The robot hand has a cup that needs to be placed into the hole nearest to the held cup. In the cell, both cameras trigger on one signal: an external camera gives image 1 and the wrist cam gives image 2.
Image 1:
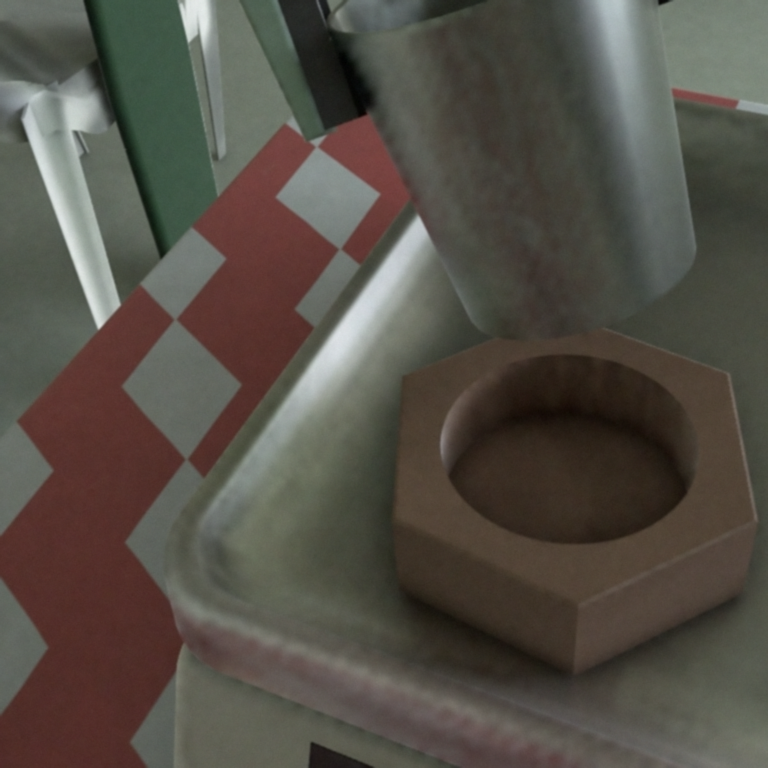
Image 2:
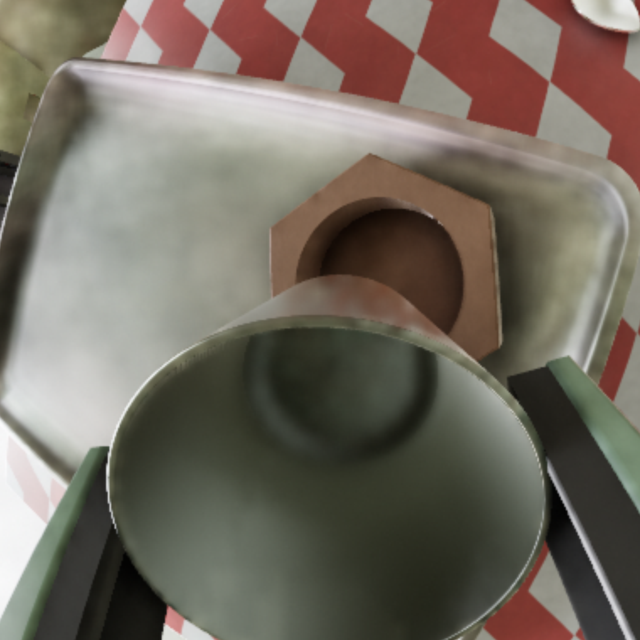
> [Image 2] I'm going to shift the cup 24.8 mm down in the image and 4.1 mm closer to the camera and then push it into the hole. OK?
Not yet. That move goes the wrong way. Swing the cup's tail end 15 deg up in the image and 17 deg farther from the camera, pivoting on its leading end. Move the cup 24.8 mm up in the image and 4.1 mm closer to the camera. Then push it straight in.
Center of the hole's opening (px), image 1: [568, 442]
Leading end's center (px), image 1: [579, 277]
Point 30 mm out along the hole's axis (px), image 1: [573, 349]
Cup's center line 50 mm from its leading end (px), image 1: [515, 77]
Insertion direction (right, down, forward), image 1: [0.07, 0.71, 0.70]
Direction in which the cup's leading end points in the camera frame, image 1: [0.35, 0.82, 0.46]
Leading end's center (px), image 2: [341, 368]
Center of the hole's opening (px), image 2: [375, 284]
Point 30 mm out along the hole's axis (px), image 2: [344, 279]
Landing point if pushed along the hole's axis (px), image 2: [371, 358]
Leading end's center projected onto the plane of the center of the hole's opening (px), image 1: [574, 367]
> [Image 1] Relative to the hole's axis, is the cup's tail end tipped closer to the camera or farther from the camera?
Farther
